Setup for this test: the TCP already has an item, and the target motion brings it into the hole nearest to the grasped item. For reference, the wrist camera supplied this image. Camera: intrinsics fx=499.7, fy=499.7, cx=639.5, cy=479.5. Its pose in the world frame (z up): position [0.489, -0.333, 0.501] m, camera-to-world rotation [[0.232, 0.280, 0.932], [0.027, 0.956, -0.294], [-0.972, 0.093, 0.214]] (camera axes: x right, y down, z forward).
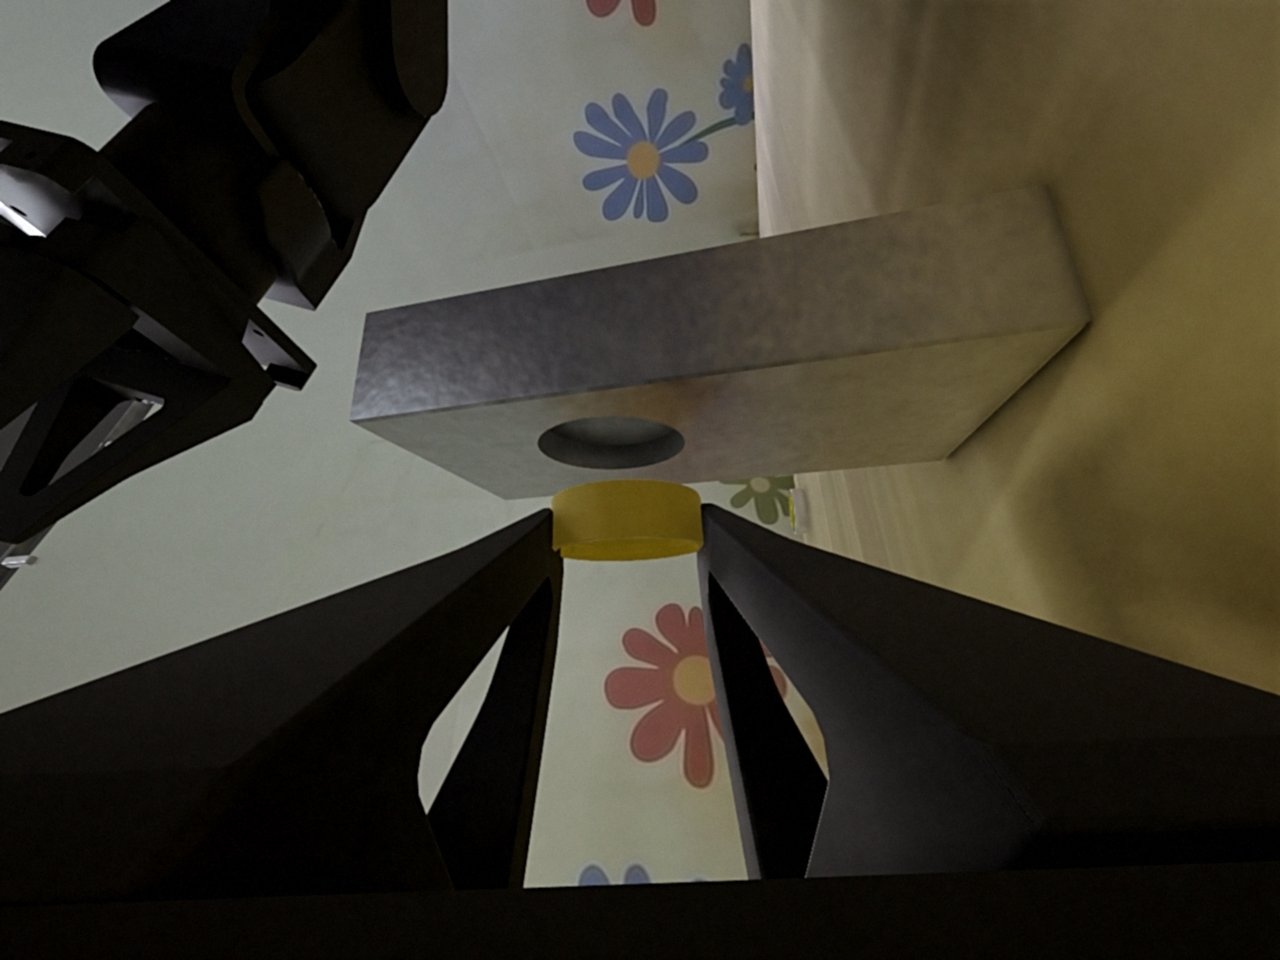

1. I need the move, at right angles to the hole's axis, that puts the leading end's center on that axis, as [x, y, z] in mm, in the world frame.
[1.2, 0.0, 3.1]
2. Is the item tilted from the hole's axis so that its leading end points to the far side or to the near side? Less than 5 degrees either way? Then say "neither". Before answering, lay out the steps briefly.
Leading end at [625, 498]
10 mm back along its center line: [627, 549]
If it were straight, that would be at [626, 549]
The difference has a component of 0.0 px to the far side
At about 0.85 px/mm, that's 0.0 / 0.85 = 0.0 mm
Its rear end leans asin(0.0 / 10) = 0° that way
So: neither
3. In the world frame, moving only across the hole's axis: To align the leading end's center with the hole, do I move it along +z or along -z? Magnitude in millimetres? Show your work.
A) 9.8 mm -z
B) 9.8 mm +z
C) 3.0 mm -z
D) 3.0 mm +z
Move right ≈ -2.6 mm, along [0.27, 0.00, -0.96]
Move to the far side ≈ 1.9 mm, along [0.96, 0.00, 0.27]
z: -2.6 × -0.96 + 1.9 × 0.27 = 3.0 mm
So: D
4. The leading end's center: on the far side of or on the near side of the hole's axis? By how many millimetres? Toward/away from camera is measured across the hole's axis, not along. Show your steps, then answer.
Leading end at [625, 498], hole at [611, 446]
Gap along the axis ≈ 11.7 mm
Pushed straight in, it lands at [624, 443]
Its miss has a component of 3.4 px to the near side
Scale that way ≈ 1.77 px/mm
Offset = 3.4 / 1.77 = 1.9 mm
So: Near side, 1.9 mm
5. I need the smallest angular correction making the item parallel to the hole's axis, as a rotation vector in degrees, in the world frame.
[1, 0, 1]
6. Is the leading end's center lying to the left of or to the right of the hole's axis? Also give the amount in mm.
Right, 2.6 mm
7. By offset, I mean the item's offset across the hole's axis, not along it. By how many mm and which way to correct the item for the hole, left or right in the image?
2.6 mm left
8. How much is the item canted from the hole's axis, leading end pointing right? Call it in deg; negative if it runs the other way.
-1
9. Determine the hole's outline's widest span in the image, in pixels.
147 px
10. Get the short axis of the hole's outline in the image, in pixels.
53 px
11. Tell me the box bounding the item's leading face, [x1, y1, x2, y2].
[549, 476, 700, 515]
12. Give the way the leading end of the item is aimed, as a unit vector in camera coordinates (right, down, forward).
[-0.04, -0.96, 0.29]
